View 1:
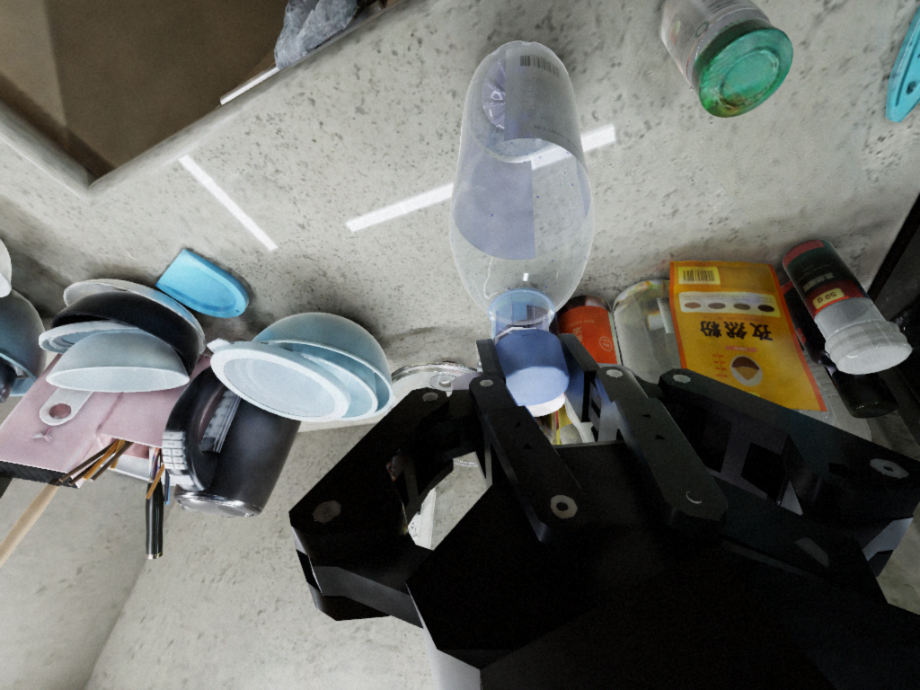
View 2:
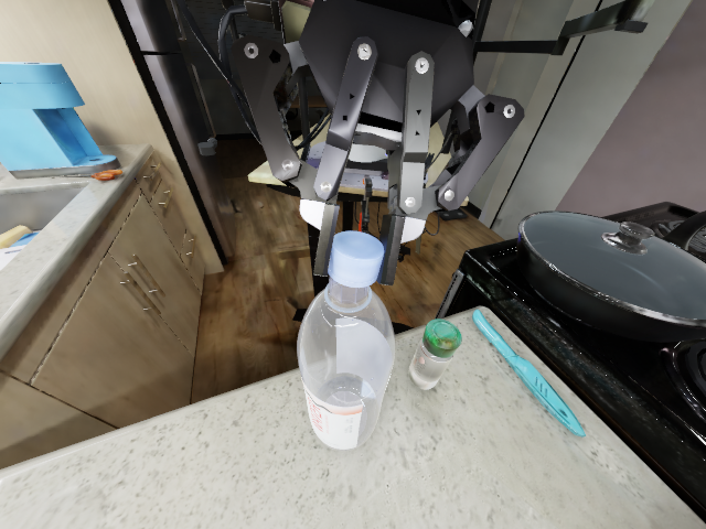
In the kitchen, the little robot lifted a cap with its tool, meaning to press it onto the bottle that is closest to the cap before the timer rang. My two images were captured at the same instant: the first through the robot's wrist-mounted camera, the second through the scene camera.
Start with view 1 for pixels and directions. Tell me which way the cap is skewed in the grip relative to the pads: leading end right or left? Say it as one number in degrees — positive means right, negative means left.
1

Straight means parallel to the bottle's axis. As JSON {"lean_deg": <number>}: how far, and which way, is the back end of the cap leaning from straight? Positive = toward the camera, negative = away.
{"lean_deg": 4}

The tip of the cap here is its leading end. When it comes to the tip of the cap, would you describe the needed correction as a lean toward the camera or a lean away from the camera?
Toward

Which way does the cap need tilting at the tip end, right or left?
Right

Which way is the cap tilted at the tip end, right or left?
Left

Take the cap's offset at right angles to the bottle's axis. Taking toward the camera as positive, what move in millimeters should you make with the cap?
1.4 mm

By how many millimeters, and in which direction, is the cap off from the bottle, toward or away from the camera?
1.4 mm away from the camera
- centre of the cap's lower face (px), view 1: [526, 352]
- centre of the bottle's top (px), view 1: [521, 343]
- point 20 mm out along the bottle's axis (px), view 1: [522, 383]
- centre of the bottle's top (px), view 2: [348, 273]
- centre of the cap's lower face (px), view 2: [352, 270]
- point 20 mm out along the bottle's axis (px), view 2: [349, 246]
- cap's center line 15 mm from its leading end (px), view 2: [357, 249]
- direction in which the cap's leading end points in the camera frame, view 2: [-0.17, 0.79, 0.58]
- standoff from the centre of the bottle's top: 3.6 mm
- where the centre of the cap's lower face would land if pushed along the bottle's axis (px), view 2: [352, 274]
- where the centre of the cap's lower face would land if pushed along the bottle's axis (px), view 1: [525, 345]

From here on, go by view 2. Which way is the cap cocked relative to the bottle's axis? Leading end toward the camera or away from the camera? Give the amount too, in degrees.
toward, 5°

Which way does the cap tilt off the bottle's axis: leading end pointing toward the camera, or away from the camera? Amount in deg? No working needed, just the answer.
toward, 5°
